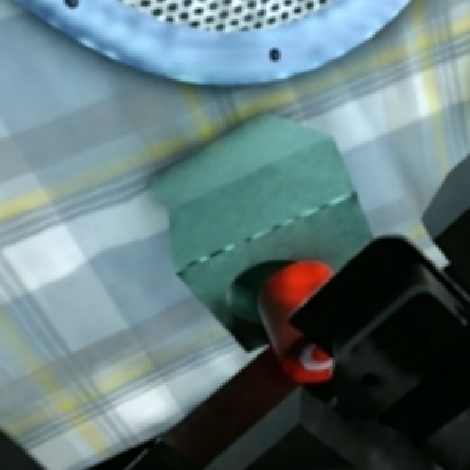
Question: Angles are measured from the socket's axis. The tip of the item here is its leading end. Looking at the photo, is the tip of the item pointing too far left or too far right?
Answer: It's pointing too far left.
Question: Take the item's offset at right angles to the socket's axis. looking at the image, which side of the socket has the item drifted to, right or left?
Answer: right
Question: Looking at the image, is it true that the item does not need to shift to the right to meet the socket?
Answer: Yes
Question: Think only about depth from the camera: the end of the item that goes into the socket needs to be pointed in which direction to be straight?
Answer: Toward the camera
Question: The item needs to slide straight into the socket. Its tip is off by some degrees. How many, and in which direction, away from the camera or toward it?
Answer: 2 degrees, away from the camera.
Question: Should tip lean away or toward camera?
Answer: toward
